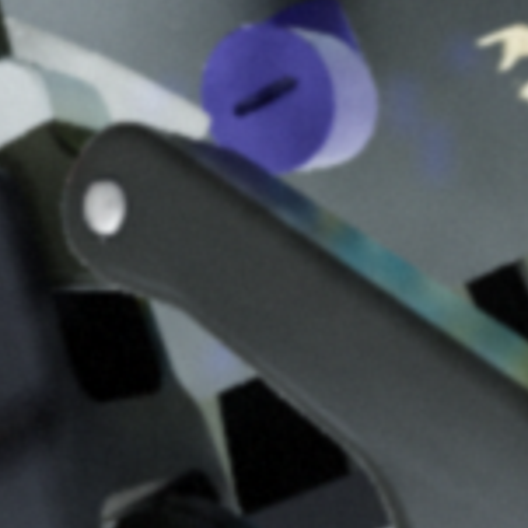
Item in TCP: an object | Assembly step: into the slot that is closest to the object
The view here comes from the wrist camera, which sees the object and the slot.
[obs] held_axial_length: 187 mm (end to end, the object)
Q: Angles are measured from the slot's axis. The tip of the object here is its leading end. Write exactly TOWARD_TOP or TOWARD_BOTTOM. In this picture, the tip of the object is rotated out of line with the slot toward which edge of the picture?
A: TOWARD_BOTTOM
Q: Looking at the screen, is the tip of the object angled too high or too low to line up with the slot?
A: Too low
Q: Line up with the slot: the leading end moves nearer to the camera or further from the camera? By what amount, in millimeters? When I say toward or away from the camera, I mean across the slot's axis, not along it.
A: Nearer, 10.1 mm
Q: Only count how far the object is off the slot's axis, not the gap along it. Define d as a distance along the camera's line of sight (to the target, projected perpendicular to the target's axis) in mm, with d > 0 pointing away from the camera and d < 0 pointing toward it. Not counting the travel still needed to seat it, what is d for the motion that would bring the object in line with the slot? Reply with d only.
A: -10.1
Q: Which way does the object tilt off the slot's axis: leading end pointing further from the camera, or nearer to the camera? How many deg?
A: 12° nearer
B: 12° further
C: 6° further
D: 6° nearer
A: D
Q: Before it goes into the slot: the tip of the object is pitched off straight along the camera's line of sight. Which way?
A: Toward the lens
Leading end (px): (189,140)
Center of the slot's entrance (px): (264,96)
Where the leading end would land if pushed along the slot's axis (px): (225,138)
